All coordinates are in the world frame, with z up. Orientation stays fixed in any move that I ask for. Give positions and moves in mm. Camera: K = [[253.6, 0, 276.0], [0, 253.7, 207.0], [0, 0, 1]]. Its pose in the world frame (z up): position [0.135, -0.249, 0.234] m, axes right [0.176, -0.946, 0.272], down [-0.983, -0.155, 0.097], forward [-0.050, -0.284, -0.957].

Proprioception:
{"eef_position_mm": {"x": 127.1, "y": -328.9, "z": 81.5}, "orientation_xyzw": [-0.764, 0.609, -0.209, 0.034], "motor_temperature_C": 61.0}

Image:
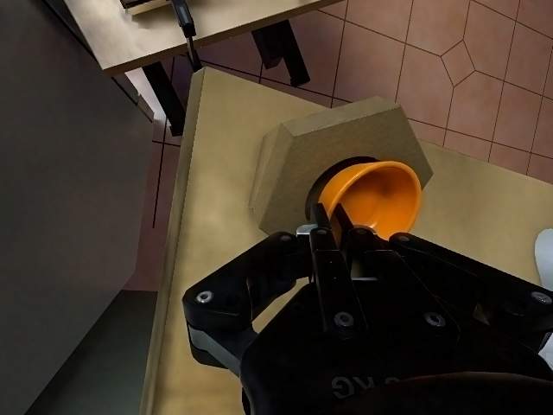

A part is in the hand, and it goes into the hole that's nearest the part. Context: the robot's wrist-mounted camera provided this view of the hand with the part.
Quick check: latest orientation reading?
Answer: [-0.764, 0.609, -0.209, 0.034]
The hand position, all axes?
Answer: {"x": 127.1, "y": -328.9, "z": 81.5}
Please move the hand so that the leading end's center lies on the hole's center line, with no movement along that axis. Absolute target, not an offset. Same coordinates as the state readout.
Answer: {"x": 125.8, "y": -331.7, "z": 80.6}
